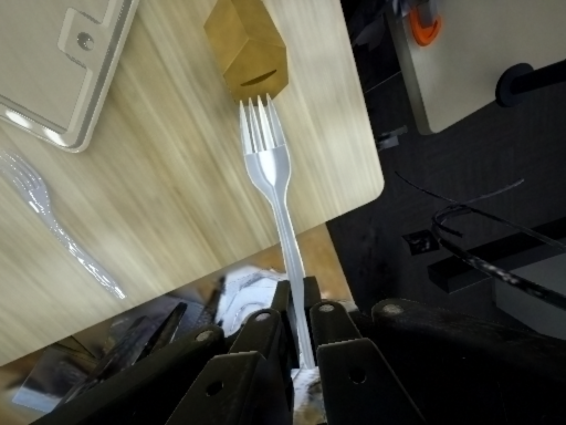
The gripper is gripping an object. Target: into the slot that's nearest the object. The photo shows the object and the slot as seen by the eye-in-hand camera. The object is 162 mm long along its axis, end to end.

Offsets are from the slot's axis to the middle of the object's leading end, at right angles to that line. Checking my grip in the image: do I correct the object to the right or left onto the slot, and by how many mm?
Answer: Right, 7.0 mm
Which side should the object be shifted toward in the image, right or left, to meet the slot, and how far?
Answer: Right, 7.0 mm
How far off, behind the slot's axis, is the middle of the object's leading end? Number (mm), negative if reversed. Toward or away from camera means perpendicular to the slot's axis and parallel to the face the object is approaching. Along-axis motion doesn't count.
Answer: 4.0
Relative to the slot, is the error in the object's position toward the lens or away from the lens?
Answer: Away from the lens
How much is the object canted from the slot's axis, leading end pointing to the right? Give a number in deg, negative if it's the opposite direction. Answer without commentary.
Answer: 10
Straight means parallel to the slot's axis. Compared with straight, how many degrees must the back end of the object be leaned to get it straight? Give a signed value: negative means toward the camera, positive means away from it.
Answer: -6°
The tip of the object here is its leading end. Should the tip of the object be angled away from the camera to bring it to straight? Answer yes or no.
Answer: yes
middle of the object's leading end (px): (253, 96)
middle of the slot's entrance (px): (259, 79)
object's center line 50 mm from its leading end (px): (270, 173)
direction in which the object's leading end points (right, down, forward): [-0.22, -0.97, 0.09]
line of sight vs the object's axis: 51°
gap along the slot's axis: 4.5 mm
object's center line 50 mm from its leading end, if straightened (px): (283, 164)
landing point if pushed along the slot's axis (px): (251, 90)
